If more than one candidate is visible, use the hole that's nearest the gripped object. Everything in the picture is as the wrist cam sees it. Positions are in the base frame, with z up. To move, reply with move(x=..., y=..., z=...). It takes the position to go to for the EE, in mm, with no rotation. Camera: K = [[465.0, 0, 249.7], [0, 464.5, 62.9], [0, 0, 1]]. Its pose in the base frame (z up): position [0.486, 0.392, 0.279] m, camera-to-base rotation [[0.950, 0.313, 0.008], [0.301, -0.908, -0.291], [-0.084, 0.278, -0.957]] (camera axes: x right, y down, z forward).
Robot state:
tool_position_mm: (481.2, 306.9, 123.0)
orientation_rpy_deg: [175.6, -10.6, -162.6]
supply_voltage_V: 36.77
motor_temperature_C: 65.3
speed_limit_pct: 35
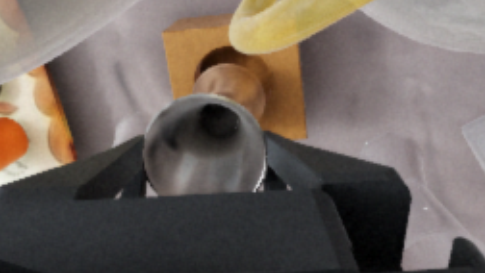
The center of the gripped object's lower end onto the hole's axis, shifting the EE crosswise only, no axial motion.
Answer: move(x=480.8, y=312.5, z=123.0)
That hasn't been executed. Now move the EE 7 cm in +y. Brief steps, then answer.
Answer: Now at (481.2, 306.9, 123.0)
Move by (0.0, 70.0, 0.0)
x: 481.2 + 0.0 = 481.2
y: 306.9 + 70.0 = 376.9
z: 123.0 + 0.0 = 123.0
So: move(x=481.2, y=376.9, z=123.0)
